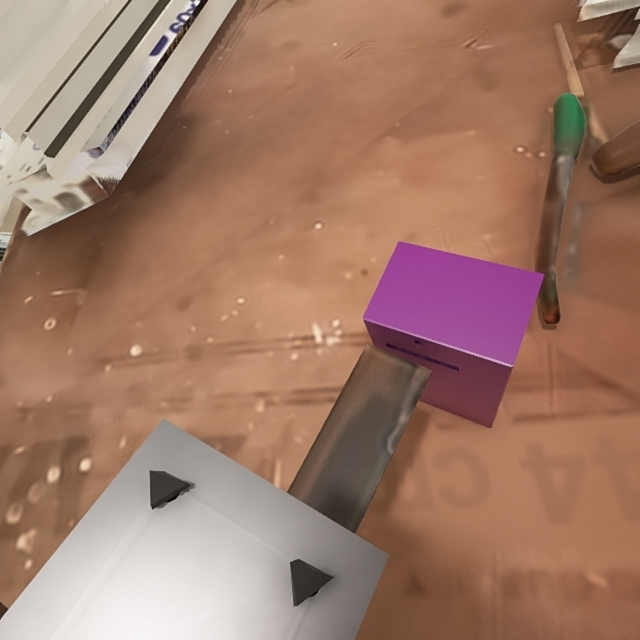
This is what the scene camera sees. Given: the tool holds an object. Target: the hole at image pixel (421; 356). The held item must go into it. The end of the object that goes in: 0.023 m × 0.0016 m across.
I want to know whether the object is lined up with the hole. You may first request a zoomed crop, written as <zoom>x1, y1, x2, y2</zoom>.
<zoom>290, 270, 550, 530</zoom>
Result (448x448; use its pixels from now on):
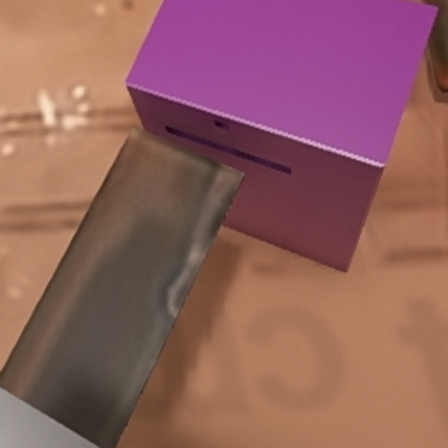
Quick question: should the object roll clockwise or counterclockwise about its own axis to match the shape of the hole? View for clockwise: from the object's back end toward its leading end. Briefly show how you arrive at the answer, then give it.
Across its leading end, its midline runs from (134, 126) to (243, 173)
Matched to the hole, that would run from (135, 128) to (243, 172)
So it's rolled about 4° clockwise
Answer: Counterclockwise
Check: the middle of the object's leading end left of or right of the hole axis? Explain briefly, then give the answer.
Leading end at (187, 149), hole at (226, 149)
Gap along the axis ≈ 3.9 mm
Pushed straight in, it lands at (195, 131)
Its miss has a component of 35.2 px left
Scale that way ≈ 5.36 px/mm
Offset = 35.2 / 5.36 = 6.6 mm
Answer: Left
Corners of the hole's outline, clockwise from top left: (164, 125), (291, 168), (291, 174), (166, 132)
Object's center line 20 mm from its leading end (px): (140, 243)
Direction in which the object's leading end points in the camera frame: [0.48, -0.82, 0.30]
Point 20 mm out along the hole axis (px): (186, 244)
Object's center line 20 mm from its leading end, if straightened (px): (145, 246)
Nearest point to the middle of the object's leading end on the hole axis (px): (218, 167)
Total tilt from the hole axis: 3 degrees
